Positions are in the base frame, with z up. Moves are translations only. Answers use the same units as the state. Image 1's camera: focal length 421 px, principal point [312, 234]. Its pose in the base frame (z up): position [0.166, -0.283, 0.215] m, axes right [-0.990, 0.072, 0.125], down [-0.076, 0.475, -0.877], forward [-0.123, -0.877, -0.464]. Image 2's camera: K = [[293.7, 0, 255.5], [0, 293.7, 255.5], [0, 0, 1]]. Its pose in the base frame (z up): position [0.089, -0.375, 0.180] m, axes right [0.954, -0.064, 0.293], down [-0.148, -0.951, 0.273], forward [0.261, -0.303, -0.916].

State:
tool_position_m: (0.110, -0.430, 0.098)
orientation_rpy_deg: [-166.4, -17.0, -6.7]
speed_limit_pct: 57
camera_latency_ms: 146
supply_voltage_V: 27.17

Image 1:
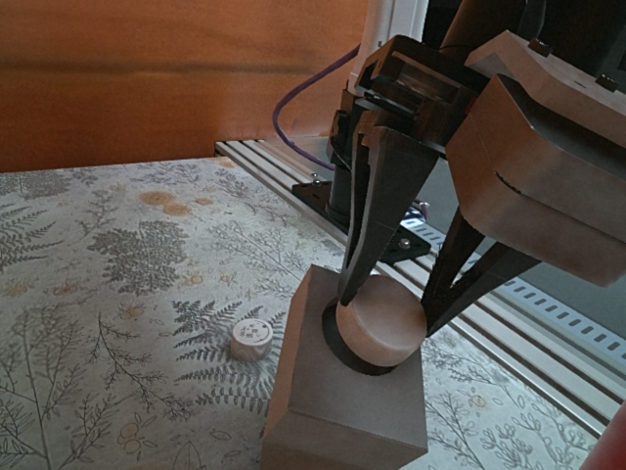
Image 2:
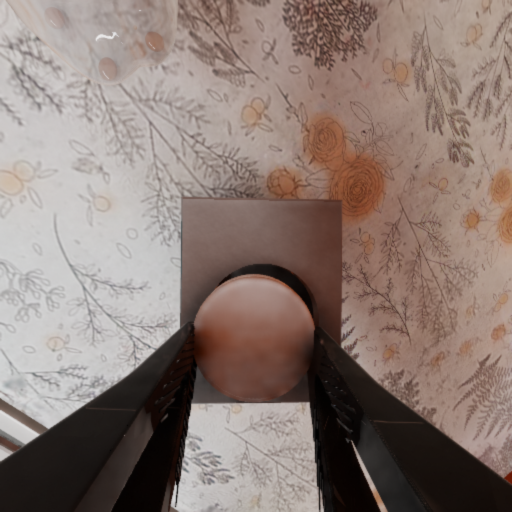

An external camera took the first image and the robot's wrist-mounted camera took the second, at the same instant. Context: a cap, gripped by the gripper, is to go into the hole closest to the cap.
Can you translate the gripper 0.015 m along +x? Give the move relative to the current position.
(0.015, 0.000, 0.000)
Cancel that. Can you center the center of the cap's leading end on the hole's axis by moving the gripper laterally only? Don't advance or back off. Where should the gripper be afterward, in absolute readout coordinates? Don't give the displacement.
(0.114, -0.428, 0.098)
